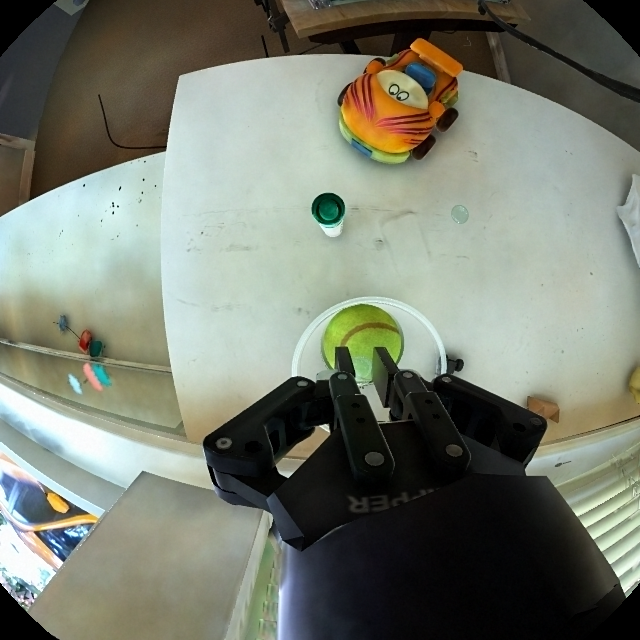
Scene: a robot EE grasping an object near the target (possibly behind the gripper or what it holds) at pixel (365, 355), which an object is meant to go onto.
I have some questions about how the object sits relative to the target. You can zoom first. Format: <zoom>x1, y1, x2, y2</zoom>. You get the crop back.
<zoom>310, 320, 410, 420</zoom>
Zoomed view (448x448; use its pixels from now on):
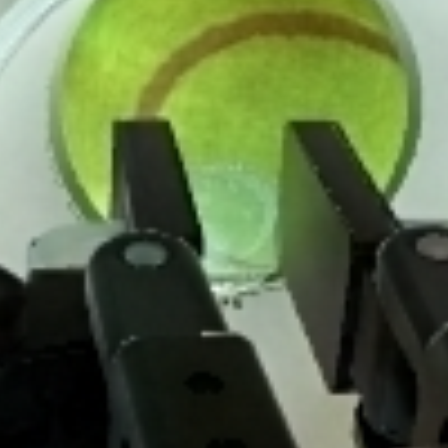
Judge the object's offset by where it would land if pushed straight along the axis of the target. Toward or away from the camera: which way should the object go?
Away from the camera
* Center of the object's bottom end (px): [215, 220]
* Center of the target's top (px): [249, 160]
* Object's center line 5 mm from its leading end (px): [220, 237]
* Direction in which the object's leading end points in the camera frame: [-0.03, -0.33, 0.94]
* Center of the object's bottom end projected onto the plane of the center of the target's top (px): [204, 153]
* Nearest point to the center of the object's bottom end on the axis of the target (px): [266, 228]
